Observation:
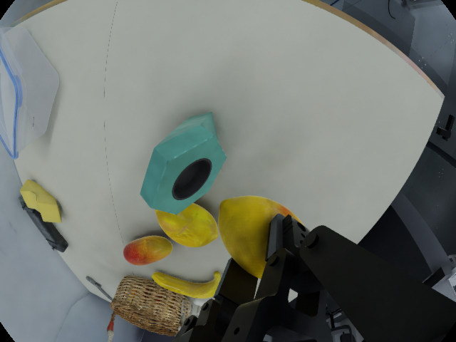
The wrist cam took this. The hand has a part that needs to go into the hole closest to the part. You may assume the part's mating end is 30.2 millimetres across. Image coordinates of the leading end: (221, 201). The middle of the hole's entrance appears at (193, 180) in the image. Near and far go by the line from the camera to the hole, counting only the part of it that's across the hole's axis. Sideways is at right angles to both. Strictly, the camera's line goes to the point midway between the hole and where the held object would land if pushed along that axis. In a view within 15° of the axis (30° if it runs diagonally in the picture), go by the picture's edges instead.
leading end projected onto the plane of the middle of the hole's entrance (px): (194, 177)
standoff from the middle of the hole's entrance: 28 mm
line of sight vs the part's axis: 80.5 degrees
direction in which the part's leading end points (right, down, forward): [-0.75, -0.62, 0.24]
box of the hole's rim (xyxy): [174, 160, 210, 198]
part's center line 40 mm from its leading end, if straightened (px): (265, 239)
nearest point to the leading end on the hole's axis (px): (219, 204)
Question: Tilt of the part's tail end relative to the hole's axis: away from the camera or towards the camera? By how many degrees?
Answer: away, 8.0 degrees
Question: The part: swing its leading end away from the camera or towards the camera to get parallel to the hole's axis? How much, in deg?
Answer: away, 8.0 degrees
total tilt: 8.0 degrees
